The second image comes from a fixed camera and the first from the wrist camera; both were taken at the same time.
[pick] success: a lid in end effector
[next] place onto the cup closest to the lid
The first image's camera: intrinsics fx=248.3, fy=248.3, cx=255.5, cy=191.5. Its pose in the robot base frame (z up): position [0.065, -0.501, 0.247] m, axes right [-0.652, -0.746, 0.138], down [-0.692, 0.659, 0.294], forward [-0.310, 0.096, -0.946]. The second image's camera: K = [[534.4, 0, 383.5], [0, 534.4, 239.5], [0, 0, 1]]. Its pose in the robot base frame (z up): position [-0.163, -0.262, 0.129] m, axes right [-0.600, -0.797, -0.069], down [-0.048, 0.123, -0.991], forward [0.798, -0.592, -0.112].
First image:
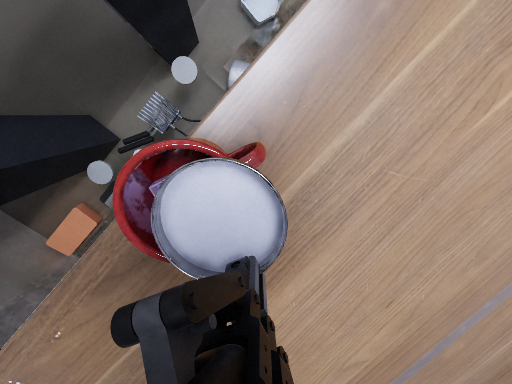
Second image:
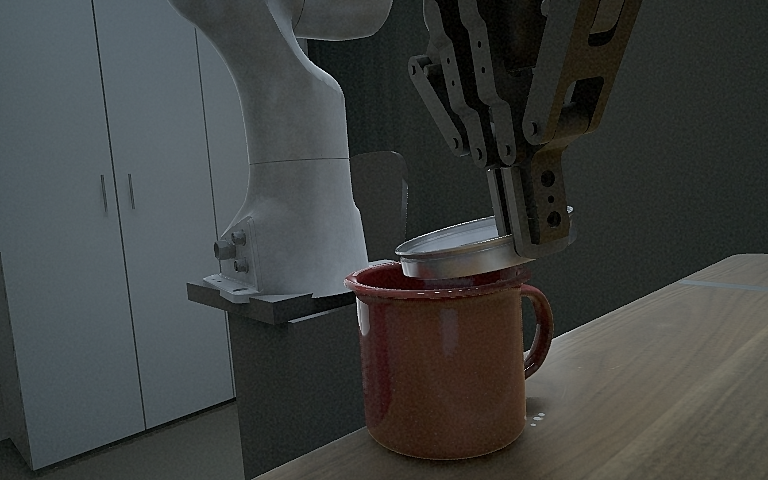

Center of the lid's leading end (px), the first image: (222, 218)
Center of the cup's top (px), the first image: (184, 207)
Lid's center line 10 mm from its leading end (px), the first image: (219, 224)
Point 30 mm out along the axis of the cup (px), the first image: (177, 225)
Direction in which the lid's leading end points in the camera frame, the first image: [0.04, -0.30, 0.95]
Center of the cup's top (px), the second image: (435, 271)
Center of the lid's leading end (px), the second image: (487, 254)
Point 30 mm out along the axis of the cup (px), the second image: (432, 212)
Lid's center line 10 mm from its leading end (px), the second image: (483, 234)
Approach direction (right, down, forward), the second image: [0.07, 0.99, 0.11]
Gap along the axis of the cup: 8.0 mm
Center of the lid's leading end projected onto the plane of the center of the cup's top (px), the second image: (488, 270)
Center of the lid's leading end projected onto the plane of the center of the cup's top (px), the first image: (222, 213)

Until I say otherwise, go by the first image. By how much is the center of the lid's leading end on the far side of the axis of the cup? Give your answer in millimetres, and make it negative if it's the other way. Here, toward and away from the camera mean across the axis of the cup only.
+0.8

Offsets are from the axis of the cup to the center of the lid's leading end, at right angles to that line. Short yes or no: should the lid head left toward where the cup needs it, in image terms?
Yes

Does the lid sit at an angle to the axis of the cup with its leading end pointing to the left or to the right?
Right

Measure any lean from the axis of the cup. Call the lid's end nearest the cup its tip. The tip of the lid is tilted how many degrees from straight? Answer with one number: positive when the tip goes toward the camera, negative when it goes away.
+3°
